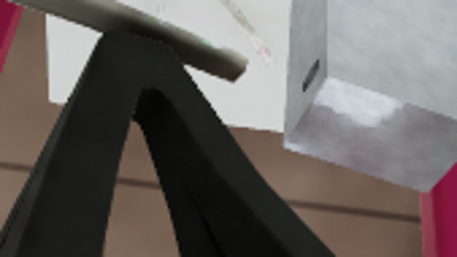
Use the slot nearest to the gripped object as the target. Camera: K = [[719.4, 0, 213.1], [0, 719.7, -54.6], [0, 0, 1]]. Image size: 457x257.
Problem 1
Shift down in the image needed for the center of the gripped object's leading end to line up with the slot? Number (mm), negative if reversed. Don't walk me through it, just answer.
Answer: -3.5

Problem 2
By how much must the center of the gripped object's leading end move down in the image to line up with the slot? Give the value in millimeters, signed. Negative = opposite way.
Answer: -3.5

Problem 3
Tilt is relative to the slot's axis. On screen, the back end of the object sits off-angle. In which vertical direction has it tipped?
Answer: Up

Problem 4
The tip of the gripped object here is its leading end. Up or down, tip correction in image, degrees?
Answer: Up 2°

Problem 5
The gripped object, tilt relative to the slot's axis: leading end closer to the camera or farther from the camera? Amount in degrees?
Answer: 4° farther

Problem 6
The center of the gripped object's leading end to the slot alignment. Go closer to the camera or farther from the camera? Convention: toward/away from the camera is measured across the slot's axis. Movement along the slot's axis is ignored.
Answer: farther

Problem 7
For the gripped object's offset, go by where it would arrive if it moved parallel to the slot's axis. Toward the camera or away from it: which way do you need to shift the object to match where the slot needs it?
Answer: Away

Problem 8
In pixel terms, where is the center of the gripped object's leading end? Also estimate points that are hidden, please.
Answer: [245, 71]

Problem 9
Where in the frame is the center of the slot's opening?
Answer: [310, 75]

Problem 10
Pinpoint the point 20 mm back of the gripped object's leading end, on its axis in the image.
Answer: [154, 38]

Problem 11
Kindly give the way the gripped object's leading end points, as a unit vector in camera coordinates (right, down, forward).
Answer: [0.92, 0.36, 0.17]

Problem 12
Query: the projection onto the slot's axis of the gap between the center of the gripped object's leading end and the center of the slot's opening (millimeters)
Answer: 15.0

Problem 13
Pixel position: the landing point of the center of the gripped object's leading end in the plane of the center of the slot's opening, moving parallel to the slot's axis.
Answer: [313, 94]

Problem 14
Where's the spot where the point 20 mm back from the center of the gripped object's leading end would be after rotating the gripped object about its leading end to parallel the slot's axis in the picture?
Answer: [152, 40]
